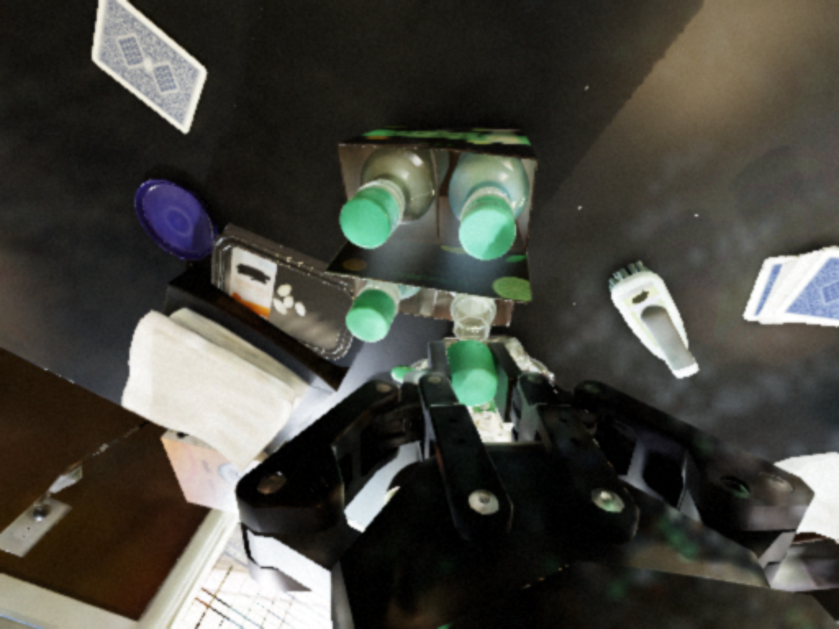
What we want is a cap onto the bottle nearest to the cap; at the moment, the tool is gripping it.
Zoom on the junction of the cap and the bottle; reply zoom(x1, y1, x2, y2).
zoom(390, 270, 560, 440)
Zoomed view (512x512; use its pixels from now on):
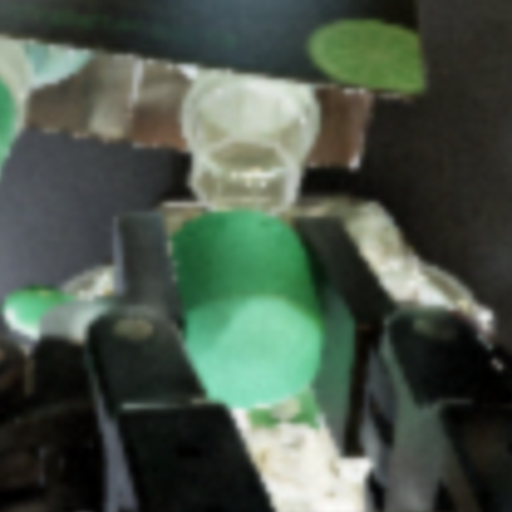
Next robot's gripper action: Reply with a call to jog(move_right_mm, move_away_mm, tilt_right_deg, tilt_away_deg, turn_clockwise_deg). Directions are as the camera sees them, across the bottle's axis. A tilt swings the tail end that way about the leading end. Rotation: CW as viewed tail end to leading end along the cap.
jog(1.3, -1.8, -10, 3, 0)
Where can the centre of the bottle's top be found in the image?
(245, 179)
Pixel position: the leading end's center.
(230, 269)
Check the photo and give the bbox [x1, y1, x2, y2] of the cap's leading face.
[156, 207, 306, 325]
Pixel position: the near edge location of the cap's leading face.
(234, 207)
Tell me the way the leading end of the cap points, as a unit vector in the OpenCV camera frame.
[0.00, -0.52, 0.85]
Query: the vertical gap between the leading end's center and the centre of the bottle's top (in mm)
22.4
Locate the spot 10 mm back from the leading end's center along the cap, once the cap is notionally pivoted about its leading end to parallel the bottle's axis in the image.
(227, 311)
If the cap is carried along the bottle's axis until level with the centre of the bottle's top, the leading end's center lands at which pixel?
(237, 187)
